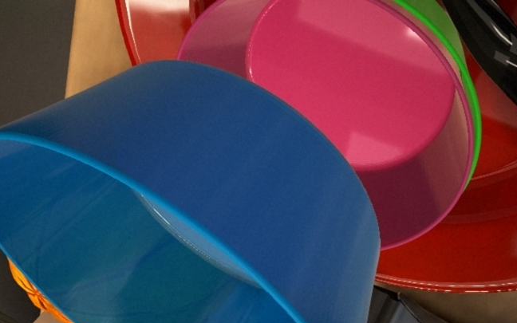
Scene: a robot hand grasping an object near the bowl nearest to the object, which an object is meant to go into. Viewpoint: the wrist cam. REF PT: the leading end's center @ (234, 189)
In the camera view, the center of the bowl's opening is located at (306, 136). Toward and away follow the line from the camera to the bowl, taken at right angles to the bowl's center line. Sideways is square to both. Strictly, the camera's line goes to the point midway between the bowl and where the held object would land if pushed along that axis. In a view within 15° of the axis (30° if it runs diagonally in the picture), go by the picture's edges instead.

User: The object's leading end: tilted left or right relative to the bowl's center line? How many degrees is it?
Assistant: right, 1.3°
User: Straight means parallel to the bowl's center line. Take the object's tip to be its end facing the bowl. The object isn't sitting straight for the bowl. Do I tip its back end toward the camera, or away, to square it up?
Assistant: Toward
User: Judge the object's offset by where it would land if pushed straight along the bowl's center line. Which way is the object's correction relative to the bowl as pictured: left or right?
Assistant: Right
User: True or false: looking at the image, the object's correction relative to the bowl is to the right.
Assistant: True
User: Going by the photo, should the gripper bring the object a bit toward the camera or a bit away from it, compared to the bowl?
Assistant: A bit away from the camera, 6.4 mm.
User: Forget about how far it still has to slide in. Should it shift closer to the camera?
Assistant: No
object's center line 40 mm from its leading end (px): (159, 287)
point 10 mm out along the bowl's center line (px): (297, 150)
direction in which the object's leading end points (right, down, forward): [0.51, -0.67, 0.54]
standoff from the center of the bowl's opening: 50.6 mm
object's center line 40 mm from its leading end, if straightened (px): (168, 279)
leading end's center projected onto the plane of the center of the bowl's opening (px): (292, 110)
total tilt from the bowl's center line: 10.9°
